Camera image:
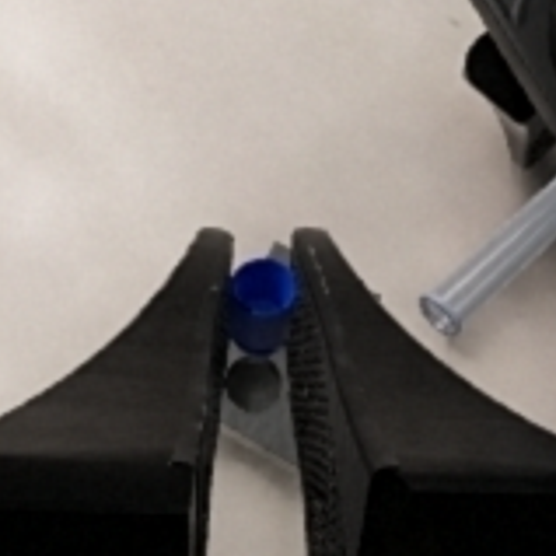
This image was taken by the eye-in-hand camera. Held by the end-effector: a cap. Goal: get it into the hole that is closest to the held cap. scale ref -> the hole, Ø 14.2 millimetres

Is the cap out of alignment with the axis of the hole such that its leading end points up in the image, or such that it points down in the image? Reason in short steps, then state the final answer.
Leading end at (259, 334)
10 mm back along its center line: (262, 305)
If it were straight, that would be at (260, 318)
The difference has a component of 13.7 px up in the image
At about 5.56 px/mm, that's 13.7 / 5.56 = 2.5 mm
Its back end leans asin(2.5 / 10) = 14° that way, so its leading end points down in the image
So: Down

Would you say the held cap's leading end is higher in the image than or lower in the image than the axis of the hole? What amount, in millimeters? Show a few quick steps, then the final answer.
Leading end at (259, 334), hole at (253, 382)
Gap along the axis ≈ 48.2 mm
Pushed straight in, it lands at (254, 389)
Its miss has a component of 6.5 px down in the image
Scale that way ≈ 4.15 px/mm
Offset = 6.5 / 4.15 = 1.6 mm
So: 1.6 mm lower

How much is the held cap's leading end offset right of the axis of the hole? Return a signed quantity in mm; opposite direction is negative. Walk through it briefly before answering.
Leading end at (259, 334), hole at (253, 382)
Gap along the axis ≈ 48.2 mm
Pushed straight in, it lands at (254, 389)
Its miss has a component of 0.9 px right
Scale that way ≈ 4.02 px/mm
Offset = 0.9 / 4.02 = 0.2 mm
So: 0.2
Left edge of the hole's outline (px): (224, 382)
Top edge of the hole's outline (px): (253, 353)
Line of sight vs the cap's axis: 30°
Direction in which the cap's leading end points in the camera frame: [-0.05, 0.71, 0.71]
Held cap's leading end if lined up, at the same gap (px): (258, 326)
